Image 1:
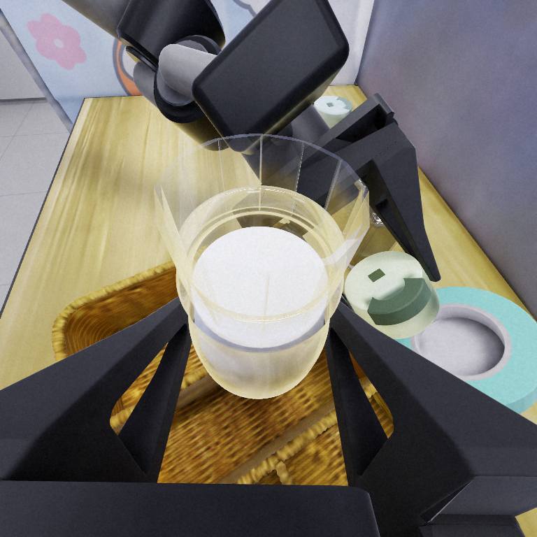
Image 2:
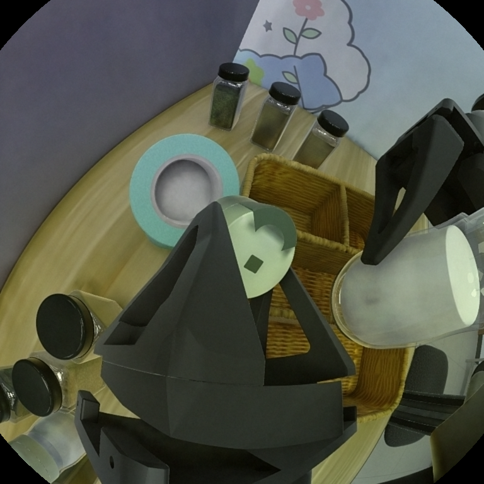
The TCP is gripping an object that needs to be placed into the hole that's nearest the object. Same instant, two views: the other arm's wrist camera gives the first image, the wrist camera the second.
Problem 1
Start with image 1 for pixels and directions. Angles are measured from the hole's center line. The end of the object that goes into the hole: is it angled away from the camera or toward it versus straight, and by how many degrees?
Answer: Toward the camera, 4°
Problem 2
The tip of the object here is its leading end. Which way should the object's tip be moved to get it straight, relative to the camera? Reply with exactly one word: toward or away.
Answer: away
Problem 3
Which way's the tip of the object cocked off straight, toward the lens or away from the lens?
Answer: Toward
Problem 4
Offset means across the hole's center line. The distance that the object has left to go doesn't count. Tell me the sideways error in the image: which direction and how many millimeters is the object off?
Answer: Left, 24.0 mm
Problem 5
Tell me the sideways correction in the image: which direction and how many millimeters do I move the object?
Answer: Right, 24.0 mm
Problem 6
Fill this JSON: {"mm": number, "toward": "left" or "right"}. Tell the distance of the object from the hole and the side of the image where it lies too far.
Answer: {"mm": 24.0, "toward": "left"}
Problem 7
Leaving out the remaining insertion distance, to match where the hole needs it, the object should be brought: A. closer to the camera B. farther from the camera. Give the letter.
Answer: A
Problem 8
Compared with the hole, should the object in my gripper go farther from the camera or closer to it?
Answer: It should go closer to the camera.
